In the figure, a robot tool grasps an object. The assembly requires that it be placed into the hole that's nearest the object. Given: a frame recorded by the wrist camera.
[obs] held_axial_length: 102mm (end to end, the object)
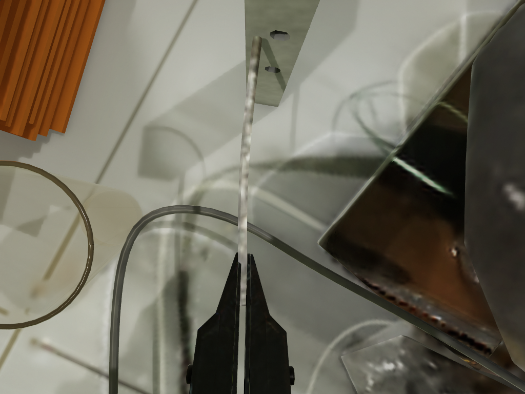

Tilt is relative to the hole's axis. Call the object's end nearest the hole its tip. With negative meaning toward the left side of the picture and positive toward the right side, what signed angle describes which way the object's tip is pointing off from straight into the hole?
-6°
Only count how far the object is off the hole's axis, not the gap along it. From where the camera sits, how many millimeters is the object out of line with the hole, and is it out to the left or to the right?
8.3 mm, to the left
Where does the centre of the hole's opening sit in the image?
(280, 35)
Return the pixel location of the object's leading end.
(257, 38)
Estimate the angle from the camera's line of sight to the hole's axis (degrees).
63 deg
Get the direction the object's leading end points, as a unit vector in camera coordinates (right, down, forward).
[0.05, -1.00, -0.04]
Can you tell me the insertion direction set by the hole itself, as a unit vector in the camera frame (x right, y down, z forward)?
[0.15, -0.99, -0.04]
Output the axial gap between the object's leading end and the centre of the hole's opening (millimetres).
3.0 mm
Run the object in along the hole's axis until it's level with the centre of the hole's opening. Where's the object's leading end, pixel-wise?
(258, 29)
